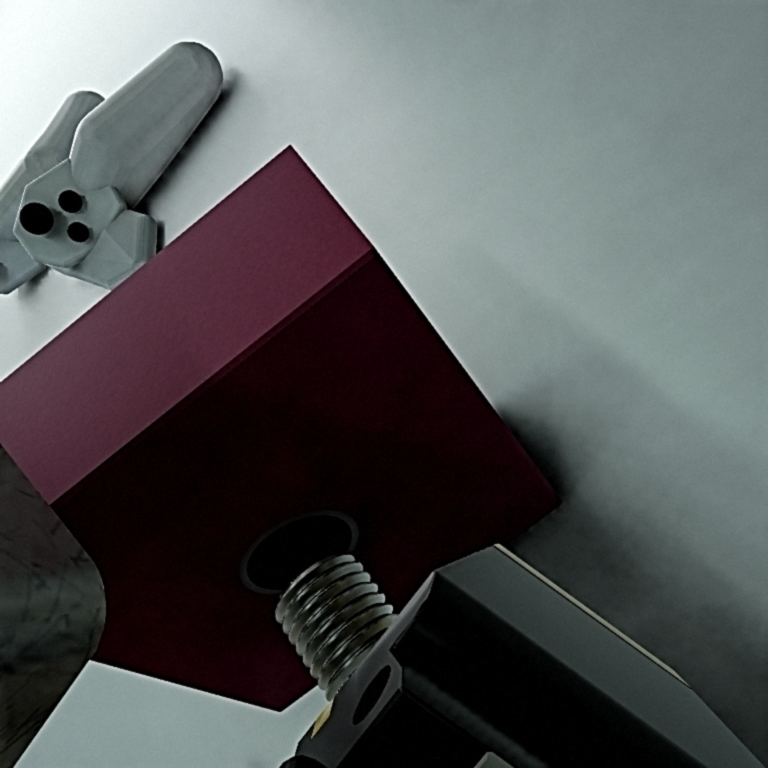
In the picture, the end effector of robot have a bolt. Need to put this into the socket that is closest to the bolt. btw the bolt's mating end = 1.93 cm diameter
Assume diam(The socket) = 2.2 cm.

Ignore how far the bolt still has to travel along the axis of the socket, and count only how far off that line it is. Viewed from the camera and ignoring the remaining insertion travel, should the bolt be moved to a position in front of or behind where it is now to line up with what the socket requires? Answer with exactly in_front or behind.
in_front
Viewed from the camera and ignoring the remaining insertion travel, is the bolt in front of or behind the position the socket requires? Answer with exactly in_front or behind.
behind
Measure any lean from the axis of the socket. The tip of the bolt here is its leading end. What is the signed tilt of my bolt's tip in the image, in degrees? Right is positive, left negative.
-10.3°
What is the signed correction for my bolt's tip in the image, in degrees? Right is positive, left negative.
10.3°
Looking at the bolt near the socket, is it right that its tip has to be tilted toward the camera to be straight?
No
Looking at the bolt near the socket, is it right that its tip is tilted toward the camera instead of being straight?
Yes
